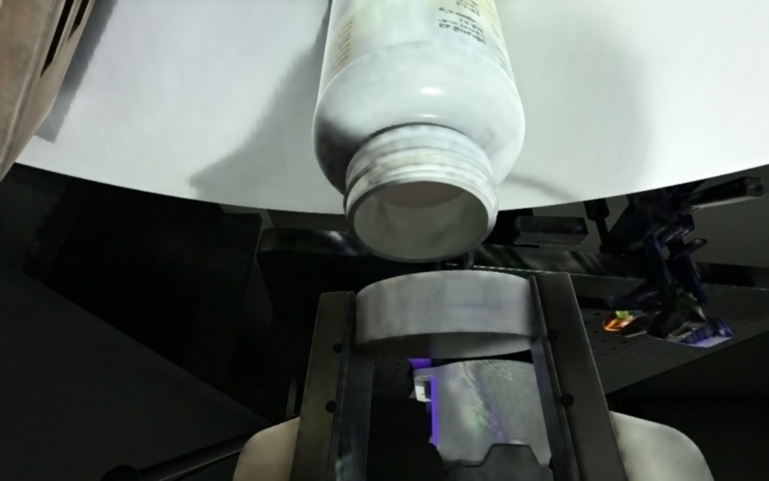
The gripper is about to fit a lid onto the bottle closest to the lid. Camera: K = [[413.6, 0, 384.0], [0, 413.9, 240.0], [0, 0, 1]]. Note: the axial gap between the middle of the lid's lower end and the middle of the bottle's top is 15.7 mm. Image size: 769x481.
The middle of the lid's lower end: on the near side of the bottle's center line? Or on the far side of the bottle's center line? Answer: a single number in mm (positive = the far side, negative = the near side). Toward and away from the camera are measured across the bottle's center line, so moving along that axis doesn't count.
6.4
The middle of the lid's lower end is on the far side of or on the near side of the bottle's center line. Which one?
far side
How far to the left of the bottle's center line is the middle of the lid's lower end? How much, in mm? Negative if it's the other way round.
-4.5
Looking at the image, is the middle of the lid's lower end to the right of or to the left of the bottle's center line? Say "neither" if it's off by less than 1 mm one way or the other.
right
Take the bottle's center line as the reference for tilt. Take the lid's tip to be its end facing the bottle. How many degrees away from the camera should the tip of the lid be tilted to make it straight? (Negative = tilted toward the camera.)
11.2°
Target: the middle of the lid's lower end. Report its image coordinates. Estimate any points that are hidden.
x=443, y=297
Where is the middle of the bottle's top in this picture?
x=420, y=226
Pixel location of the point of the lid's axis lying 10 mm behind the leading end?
x=446, y=342
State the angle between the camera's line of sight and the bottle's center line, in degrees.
54.6
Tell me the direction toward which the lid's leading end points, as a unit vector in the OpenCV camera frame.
[-0.01, -0.92, 0.38]
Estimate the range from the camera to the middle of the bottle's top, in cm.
9.8 cm
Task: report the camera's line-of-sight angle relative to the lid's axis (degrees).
75.7
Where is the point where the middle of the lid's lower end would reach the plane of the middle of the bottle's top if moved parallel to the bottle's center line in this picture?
x=439, y=239
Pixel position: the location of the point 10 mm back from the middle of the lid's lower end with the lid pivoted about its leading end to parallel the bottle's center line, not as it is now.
x=446, y=340
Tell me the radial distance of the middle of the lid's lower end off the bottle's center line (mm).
7.8
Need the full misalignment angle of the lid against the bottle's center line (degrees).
11.2
